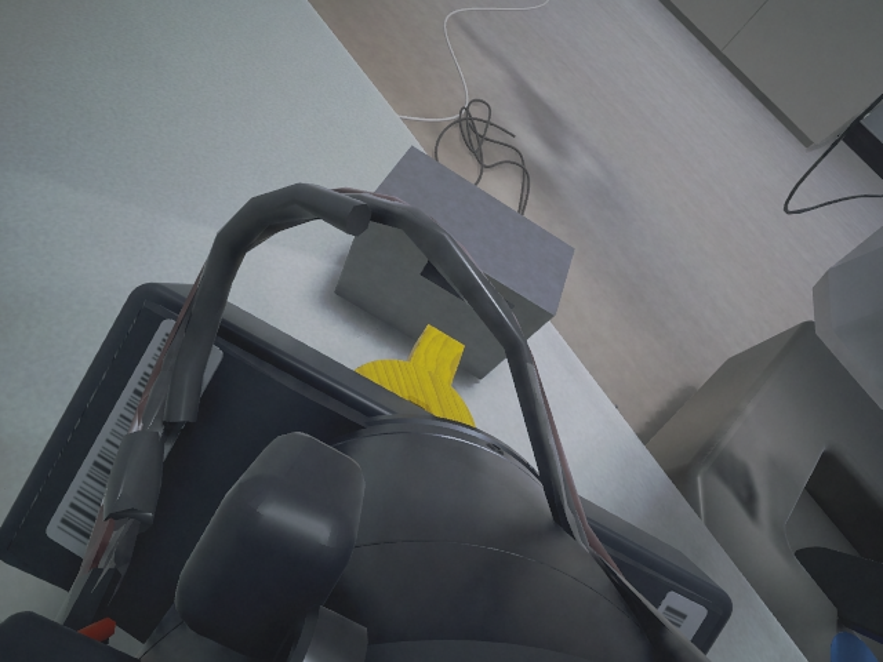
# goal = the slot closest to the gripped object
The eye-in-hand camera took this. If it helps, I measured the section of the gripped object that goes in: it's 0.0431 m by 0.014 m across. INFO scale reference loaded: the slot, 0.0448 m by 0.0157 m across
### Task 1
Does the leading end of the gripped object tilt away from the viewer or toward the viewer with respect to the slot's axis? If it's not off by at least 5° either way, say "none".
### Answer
away

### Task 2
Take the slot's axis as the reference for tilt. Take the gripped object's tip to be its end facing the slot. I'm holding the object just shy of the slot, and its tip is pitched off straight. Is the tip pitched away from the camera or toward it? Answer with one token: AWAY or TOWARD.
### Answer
AWAY
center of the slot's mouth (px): (466,289)
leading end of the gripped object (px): (439,345)
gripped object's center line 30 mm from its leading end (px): (419,392)
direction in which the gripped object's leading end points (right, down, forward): [0.25, -0.57, 0.78]
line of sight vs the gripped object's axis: 40.0°
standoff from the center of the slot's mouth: 33.5 mm
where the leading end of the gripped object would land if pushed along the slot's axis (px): (464,292)
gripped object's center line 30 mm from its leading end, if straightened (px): (412,401)
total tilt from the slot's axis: 15.0°
